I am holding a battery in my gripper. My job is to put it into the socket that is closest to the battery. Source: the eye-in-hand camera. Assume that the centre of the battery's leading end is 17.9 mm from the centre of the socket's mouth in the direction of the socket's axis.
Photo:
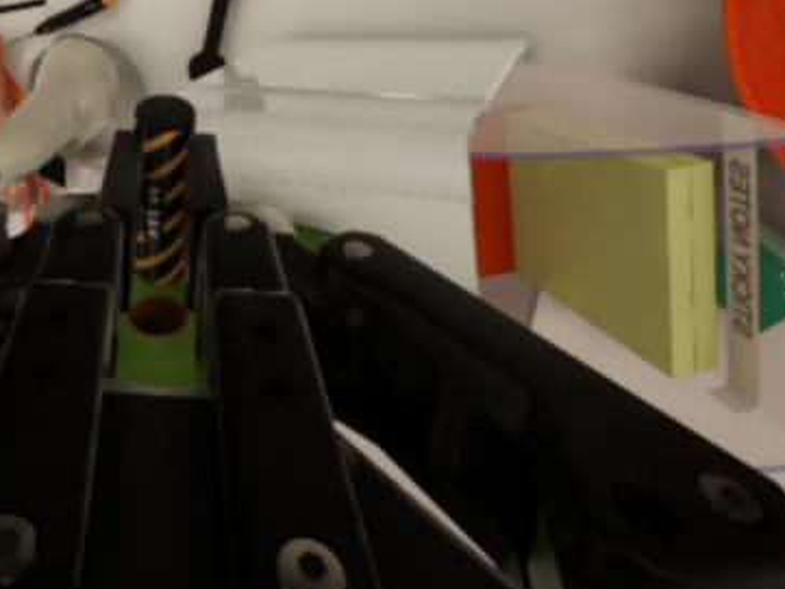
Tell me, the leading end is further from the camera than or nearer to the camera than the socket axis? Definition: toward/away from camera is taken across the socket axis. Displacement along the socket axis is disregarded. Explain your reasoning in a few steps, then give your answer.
Leading end at (159, 267), socket at (157, 315)
Gap along the axis ≈ 17.9 mm
Pushed straight in, it lands at (157, 325)
Its miss has a component of 10.5 px nearer to the camera
Scale that way ≈ 2.54 px/mm
Offset = 10.5 / 2.54 = 4.1 mm
=> Nearer
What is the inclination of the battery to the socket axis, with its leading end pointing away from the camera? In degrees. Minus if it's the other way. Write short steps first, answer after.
If it were straight, the battery would be seen about 55° from end-on
It's seen about 42° from end-on
Its back end leans 55 - 42 = 13° nearer to the camera, so its leading end points further from the camera
=> 13
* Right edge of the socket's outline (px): (185, 316)
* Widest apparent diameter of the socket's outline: 56 px
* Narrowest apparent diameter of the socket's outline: 38 px
